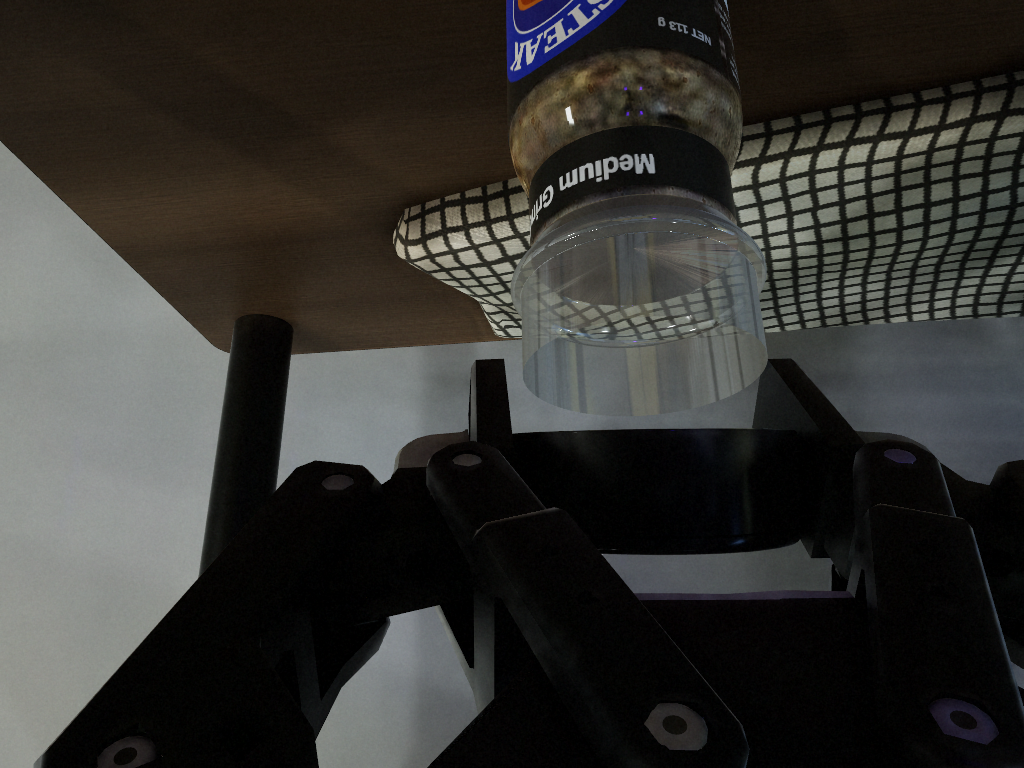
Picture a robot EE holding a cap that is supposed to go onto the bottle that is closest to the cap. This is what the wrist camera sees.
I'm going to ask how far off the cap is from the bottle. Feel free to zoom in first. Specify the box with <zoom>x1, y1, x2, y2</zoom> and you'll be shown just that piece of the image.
<zoom>350, 110, 890, 650</zoom>
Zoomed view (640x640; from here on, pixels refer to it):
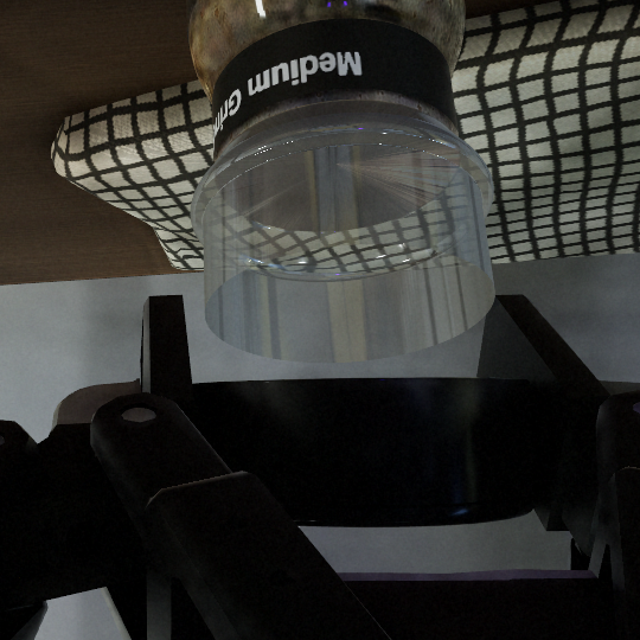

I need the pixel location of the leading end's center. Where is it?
(352, 382)

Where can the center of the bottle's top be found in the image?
(339, 220)

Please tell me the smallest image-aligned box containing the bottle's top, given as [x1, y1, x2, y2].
[189, 135, 494, 285]

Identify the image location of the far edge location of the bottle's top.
(344, 284)

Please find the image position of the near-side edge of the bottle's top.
(333, 136)

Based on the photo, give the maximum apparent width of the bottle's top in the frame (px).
306 px

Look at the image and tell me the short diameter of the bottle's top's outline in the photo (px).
146 px

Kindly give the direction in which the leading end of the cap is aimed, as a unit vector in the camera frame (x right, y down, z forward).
[-0.01, -1.00, 0.09]

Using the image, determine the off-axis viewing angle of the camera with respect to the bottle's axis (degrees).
61°

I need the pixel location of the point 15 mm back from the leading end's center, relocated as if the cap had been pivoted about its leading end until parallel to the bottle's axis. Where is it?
(359, 478)

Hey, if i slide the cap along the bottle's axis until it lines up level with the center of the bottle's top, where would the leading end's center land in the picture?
(337, 201)

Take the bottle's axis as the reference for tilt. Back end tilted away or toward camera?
away

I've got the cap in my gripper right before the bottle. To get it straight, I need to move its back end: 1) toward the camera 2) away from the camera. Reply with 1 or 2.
1

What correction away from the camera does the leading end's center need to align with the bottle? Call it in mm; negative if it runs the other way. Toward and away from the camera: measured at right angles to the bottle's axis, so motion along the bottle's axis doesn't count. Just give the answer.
+7

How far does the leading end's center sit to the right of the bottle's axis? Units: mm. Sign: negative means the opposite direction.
0

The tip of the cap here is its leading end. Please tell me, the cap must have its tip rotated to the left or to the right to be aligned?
To the left.

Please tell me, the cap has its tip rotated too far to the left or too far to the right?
Too far to the right.
